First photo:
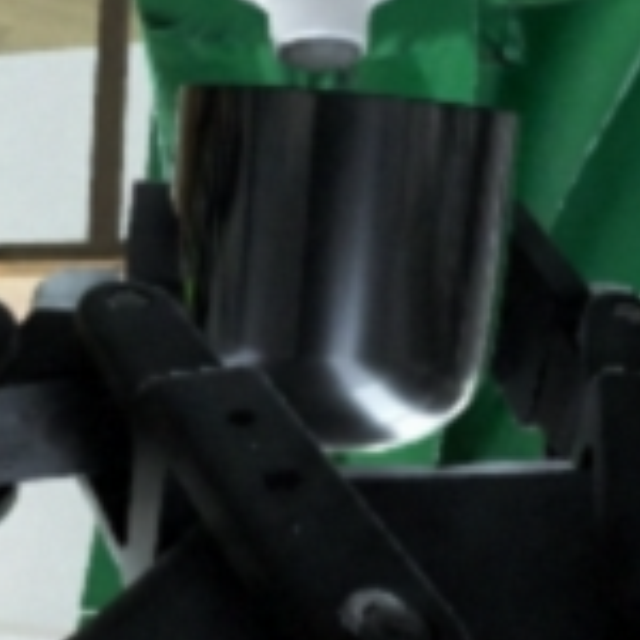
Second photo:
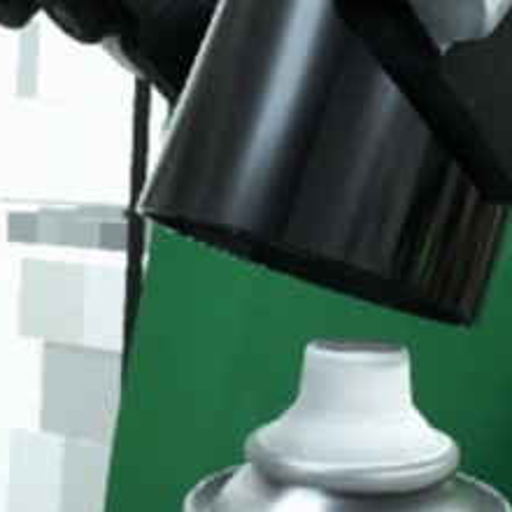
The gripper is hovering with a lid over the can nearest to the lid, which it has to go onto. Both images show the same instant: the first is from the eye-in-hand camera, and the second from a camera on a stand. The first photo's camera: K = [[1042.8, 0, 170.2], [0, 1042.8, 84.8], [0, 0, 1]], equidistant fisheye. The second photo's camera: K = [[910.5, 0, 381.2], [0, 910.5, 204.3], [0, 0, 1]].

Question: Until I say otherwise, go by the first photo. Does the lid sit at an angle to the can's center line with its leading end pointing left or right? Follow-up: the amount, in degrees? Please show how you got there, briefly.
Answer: Leading end at (350, 102)
50 mm back along its center line: (317, 418)
If it were straight, that would be at (357, 430)
The difference has a component of 41.1 px left
At about 6.65 px/mm, that's 41.1 / 6.65 = 6.2 mm
Its back end leans asin(6.2 / 50) = 7° that way, so its leading end points right
Final answer: 7° right
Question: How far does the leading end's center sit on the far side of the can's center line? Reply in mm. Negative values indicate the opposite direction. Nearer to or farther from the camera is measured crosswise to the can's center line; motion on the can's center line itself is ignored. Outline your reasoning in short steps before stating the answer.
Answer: The first photo: leading end at (350, 102), can at (320, 55)
The second photo: leading end at (308, 272), can at (357, 344)
Let g be the gap along the axis, d the offset away from the first photo's camera, and s the offset to the right in the first photo
s ≈ 4.6 mm
In the first photo it looks 7.4 mm out along the axis: 0.92 g + 0.39 d - 0.01 s = 7.4
In the second photo it looks -7.8 mm across the axis (right is positive): 0.6 d - 0.8 s = -7.8
Solving: g = 11.0 mm, d = -6.9 mm
Final answer: -6.9
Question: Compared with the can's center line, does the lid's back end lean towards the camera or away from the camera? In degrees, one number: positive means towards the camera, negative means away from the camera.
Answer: -17
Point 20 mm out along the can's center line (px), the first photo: (323, 171)
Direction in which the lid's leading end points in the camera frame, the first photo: [0.10, -0.99, 0.05]
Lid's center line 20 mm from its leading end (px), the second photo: (351, 148)
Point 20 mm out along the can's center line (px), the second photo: (363, 213)
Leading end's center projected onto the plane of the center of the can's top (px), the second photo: (305, 344)
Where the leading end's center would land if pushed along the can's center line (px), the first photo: (348, 37)
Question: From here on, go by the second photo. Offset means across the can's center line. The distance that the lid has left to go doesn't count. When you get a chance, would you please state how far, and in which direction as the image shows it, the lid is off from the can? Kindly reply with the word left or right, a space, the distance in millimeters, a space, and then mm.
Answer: left 7.8 mm
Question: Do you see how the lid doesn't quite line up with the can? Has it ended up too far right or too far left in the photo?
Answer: It's ended up too far left.
